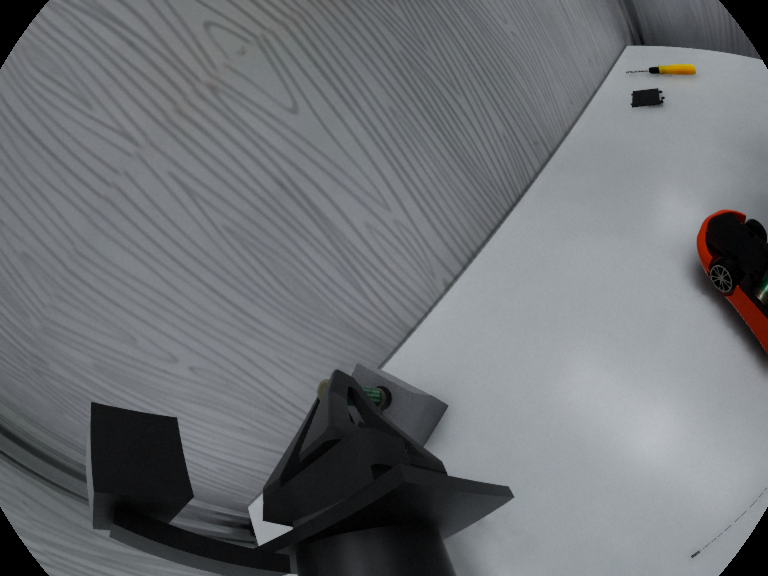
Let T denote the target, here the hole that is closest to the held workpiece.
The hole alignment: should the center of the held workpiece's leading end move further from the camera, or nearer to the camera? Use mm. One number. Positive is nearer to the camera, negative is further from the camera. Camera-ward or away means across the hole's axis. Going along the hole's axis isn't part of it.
-0.2

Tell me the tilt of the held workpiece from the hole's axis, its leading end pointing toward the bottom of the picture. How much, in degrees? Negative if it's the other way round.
0

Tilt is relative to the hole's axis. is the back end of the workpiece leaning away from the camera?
yes

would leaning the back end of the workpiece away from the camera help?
no

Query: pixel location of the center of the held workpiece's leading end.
[377, 398]

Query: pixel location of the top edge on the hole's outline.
[381, 386]

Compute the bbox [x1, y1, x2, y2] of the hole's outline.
[368, 386, 391, 411]

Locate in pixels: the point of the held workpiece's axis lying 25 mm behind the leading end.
[353, 395]

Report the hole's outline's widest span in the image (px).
25 px

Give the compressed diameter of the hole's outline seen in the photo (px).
23 px

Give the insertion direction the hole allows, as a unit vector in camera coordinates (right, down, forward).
[0.43, 0.36, 0.83]

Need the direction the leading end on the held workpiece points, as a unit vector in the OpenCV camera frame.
[0.59, 0.35, 0.73]

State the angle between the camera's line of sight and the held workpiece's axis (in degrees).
37°

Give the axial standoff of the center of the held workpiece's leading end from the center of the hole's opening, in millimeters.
3.7 mm

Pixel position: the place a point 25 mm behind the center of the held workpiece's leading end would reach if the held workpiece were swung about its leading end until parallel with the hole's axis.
[359, 396]

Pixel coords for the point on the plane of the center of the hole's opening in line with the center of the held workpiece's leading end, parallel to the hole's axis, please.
[380, 398]
